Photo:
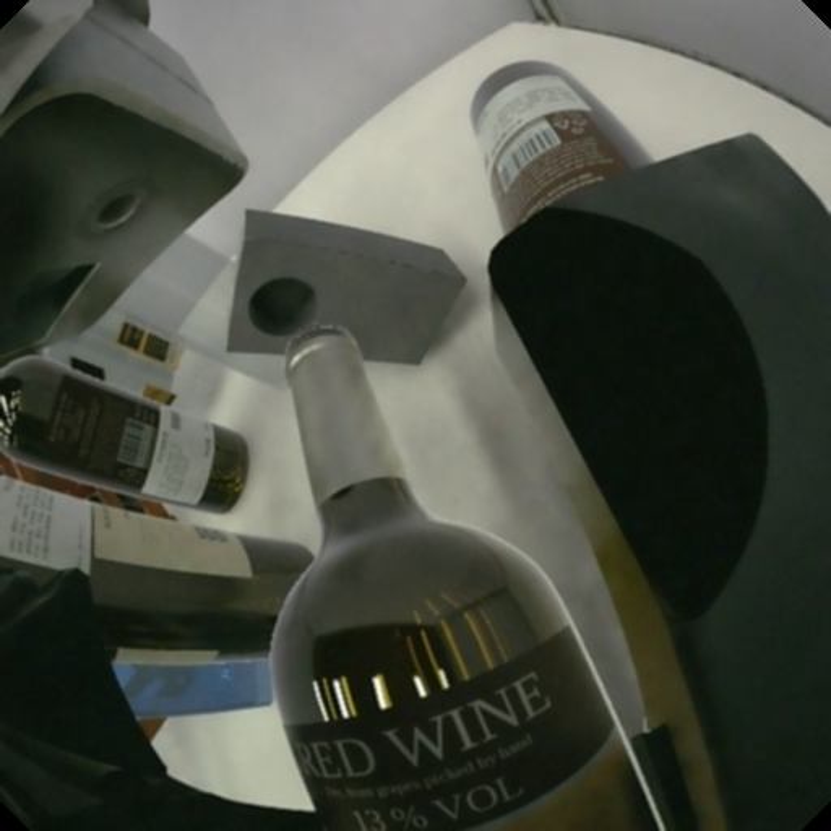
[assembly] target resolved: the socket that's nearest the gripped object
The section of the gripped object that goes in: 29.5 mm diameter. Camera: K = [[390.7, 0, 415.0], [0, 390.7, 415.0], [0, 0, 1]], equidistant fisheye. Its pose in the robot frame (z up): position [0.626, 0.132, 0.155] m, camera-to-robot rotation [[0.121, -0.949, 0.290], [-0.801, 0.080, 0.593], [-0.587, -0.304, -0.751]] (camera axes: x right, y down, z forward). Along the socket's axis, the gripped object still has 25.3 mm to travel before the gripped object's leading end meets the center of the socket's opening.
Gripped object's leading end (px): (319, 348)
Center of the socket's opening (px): (283, 308)
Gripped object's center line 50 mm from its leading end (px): (349, 454)
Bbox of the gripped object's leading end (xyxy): [284, 321, 352, 373]
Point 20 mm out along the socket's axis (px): (287, 336)
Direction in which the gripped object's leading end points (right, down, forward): [-0.34, -0.76, 0.55]
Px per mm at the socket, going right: 2.3
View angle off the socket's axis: 35°
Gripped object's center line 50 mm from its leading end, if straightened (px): (347, 453)
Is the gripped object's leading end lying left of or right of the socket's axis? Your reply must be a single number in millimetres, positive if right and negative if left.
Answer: 11.1
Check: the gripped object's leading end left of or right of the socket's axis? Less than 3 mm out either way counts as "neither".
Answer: Right
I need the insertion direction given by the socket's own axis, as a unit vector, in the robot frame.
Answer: [0.84, 0.54, 0.00]
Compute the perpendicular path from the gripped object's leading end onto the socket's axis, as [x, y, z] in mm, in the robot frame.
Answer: [-2.7, 4.2, 11.1]
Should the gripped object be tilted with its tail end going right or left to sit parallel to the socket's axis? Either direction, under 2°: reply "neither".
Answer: neither
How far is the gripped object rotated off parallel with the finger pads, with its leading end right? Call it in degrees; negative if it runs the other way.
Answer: -1
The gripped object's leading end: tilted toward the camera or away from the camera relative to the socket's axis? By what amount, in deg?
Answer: Toward, 1°
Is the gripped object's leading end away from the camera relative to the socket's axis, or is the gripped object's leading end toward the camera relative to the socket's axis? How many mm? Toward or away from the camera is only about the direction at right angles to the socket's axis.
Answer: Away, 5.1 mm
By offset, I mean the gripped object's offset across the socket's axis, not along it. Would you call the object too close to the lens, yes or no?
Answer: No
